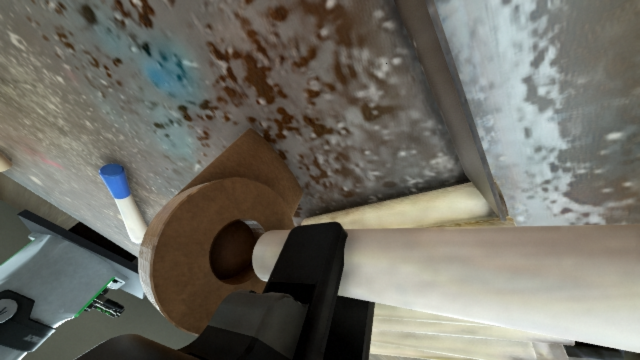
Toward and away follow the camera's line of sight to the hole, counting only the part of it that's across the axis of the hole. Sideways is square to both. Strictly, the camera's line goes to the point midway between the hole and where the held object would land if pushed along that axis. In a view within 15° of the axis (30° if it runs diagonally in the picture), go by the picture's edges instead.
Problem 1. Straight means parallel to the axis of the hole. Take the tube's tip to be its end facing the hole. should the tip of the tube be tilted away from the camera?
yes
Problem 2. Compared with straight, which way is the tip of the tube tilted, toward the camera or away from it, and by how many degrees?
Toward the camera, 4°
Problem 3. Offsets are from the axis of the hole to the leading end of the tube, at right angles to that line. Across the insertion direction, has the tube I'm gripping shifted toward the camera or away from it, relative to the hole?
It has shifted away from the camera.
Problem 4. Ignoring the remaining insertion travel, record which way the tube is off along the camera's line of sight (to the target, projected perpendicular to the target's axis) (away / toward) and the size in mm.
Away, 13.0 mm
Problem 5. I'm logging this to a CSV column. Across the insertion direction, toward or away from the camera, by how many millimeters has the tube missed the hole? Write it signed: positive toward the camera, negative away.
-13.0
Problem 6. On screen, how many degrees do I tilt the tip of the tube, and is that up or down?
3°, up
